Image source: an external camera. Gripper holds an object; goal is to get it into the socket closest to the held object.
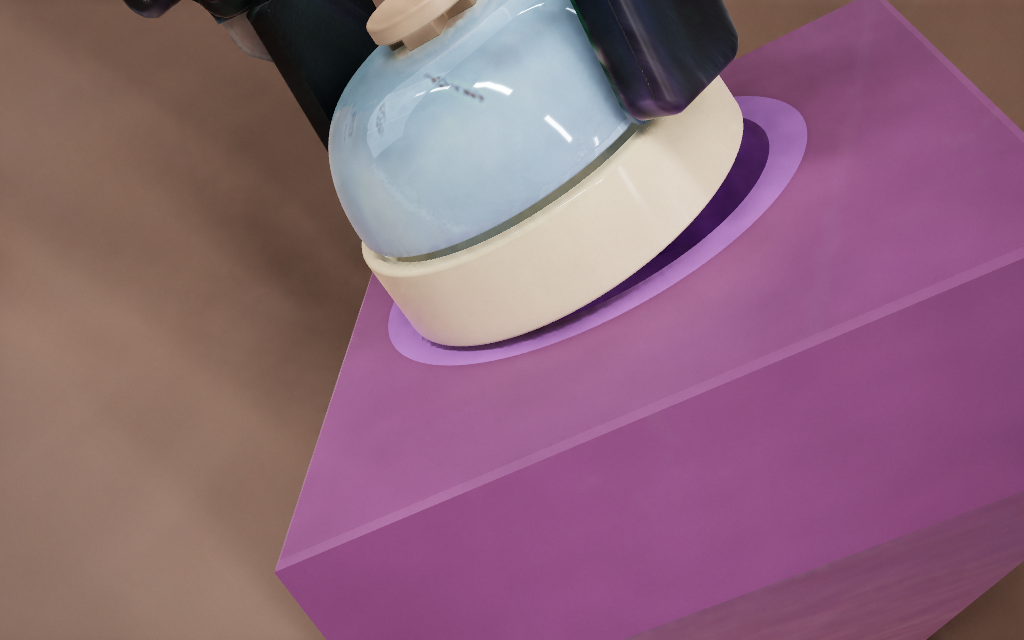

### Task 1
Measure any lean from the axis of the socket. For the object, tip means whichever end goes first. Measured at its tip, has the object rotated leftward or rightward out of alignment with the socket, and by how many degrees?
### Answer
Rightward, 6°

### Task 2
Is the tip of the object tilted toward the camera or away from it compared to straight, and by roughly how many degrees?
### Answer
Away from the camera, 4°

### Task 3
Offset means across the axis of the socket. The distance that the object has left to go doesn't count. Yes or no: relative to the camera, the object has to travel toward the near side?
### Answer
No

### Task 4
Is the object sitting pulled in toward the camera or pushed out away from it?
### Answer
Pulled in toward the camera, 4.0 mm.

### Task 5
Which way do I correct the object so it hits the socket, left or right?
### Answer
right
